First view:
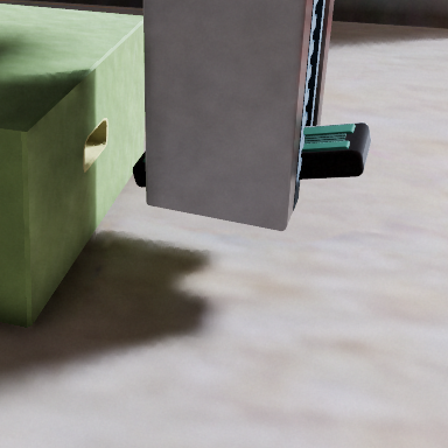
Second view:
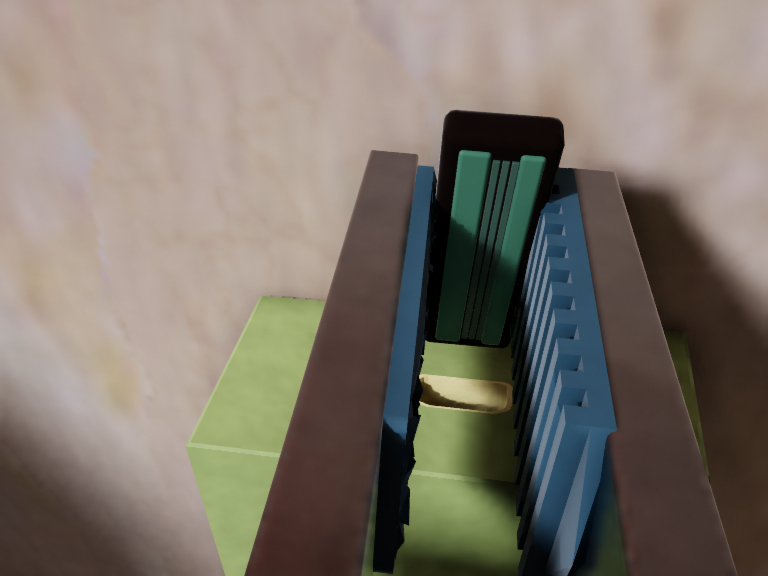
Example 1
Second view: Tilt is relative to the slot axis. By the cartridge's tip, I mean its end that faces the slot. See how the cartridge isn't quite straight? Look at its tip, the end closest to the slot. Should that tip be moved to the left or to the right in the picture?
Right
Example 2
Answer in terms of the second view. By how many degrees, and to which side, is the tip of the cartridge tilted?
5° to the left
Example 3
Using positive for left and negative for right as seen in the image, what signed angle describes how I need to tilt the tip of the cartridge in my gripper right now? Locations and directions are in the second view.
-5°
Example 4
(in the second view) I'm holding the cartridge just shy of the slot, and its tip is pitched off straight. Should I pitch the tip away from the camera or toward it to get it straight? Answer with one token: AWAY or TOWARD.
TOWARD
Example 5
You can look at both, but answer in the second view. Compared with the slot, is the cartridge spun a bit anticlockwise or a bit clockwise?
anticlockwise
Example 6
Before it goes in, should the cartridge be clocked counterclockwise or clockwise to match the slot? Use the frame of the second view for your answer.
clockwise
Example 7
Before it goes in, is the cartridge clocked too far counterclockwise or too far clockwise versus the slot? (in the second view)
counterclockwise
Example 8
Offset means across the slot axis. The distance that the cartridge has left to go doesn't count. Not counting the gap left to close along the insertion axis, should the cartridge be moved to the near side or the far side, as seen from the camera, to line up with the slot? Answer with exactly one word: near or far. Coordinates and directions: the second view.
near
